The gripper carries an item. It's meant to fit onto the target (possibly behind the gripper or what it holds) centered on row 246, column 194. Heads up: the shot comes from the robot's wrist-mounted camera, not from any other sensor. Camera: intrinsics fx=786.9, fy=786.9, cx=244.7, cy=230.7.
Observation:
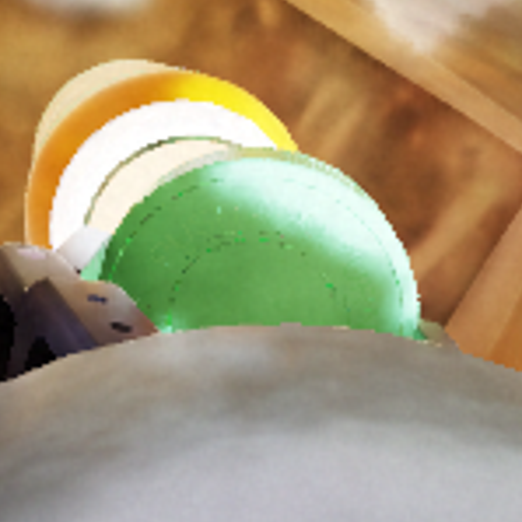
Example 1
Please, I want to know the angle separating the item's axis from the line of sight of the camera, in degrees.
19°

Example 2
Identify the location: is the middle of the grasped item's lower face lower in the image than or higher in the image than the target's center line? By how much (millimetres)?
lower, 4.2 mm

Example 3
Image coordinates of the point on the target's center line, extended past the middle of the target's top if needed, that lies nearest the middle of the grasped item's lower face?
(216, 280)

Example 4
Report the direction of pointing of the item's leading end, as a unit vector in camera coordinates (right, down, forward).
[0.01, -0.24, 0.97]

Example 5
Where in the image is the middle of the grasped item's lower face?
(253, 295)

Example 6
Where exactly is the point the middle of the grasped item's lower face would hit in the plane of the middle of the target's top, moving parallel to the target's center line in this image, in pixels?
(225, 259)

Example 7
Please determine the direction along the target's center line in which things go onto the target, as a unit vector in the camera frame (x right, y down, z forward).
[-0.22, -0.22, 0.95]

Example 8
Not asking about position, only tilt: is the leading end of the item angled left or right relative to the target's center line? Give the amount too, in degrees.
right, 14°

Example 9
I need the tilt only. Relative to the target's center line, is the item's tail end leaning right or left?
left

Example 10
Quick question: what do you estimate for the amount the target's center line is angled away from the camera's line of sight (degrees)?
17°
